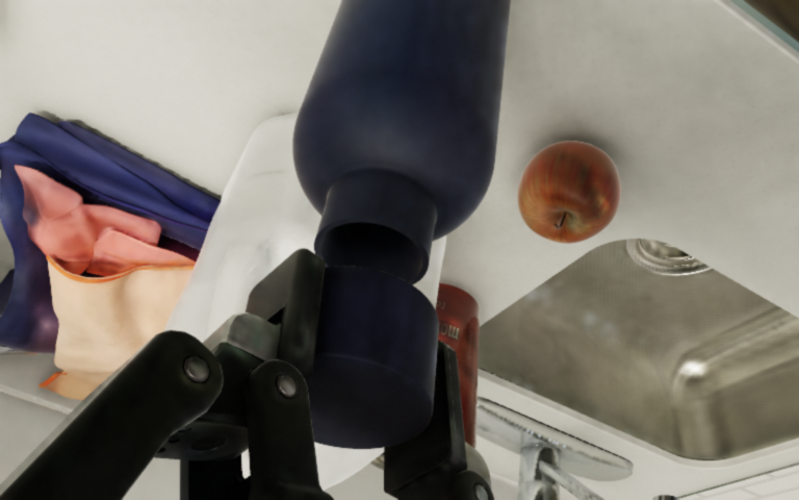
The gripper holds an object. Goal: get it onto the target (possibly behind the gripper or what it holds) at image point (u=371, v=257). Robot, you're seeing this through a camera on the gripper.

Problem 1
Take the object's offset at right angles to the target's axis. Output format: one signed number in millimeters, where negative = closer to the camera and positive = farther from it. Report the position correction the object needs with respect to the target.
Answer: 18.2
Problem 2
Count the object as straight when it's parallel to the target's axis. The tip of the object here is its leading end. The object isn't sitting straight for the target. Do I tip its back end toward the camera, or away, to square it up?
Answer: Away
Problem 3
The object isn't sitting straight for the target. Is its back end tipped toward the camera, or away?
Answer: Toward
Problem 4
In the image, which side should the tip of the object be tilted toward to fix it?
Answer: Right
